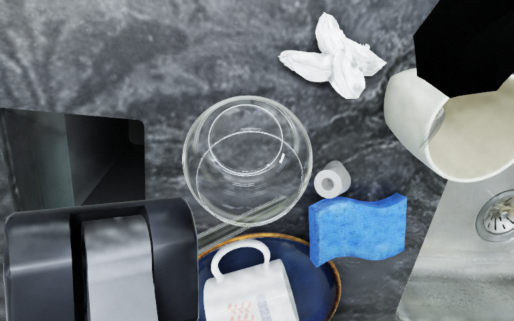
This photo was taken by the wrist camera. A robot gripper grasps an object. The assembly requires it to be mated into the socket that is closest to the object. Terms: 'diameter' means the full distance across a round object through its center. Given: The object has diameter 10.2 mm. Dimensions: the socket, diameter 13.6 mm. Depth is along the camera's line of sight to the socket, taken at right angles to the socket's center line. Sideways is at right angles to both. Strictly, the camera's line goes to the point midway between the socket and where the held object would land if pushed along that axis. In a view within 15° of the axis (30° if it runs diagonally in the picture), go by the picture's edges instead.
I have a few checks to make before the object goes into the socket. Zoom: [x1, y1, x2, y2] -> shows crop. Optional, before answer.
[260, 140, 360, 240]
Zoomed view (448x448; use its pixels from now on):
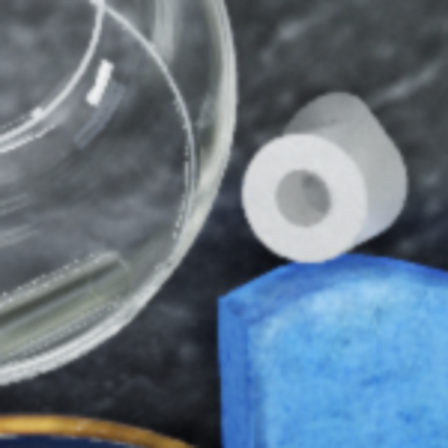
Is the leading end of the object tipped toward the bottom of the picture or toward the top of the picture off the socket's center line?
up
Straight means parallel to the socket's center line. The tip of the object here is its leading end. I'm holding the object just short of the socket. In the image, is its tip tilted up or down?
Up
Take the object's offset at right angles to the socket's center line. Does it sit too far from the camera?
Yes.
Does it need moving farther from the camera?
No.
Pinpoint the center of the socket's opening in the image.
[303, 198]
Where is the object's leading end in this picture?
[110, 277]
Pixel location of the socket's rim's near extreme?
[328, 187]
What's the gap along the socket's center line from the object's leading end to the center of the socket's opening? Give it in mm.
94.4 mm
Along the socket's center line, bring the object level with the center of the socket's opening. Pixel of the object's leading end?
[296, 200]
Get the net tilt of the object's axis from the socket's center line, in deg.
2.0 degrees
